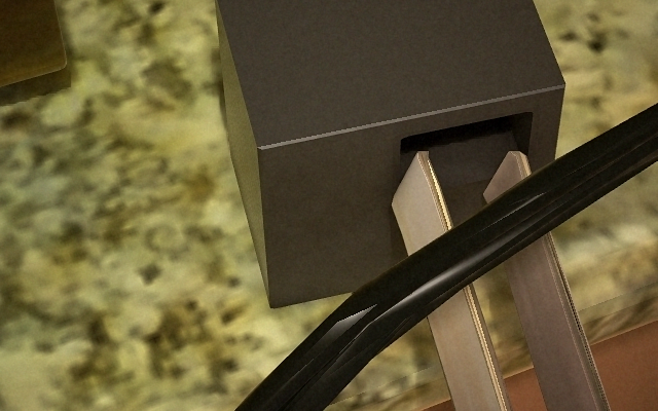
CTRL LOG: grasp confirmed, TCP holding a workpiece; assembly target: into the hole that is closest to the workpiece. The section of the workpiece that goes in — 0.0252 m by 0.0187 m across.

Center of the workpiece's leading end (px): (456, 173)
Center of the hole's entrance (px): (465, 154)
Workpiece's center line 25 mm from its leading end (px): (487, 271)
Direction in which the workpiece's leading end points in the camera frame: [-0.22, -0.82, 0.54]
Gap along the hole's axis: 2.2 mm
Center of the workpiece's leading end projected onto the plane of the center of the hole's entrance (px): (453, 165)
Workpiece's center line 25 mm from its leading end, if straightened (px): (489, 270)
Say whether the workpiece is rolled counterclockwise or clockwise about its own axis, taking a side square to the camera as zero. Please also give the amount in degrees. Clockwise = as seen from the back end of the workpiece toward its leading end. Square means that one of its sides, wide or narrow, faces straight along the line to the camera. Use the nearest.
30.0 degrees clockwise
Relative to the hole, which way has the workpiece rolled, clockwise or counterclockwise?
Clockwise
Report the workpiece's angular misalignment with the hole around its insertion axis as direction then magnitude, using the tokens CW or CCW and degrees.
CW 17.9
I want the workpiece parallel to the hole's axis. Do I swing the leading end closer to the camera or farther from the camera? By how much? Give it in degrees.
0.5 degrees farther
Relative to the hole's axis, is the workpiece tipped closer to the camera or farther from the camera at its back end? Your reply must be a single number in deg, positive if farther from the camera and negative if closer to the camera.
+0.5
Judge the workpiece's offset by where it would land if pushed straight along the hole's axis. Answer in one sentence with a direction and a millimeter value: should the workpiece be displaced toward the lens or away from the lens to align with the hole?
It should be displaced 2.3 mm toward the lens.
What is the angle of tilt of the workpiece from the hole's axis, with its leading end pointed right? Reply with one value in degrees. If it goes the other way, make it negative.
+1.2
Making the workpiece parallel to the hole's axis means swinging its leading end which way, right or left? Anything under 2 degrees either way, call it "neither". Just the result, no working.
neither
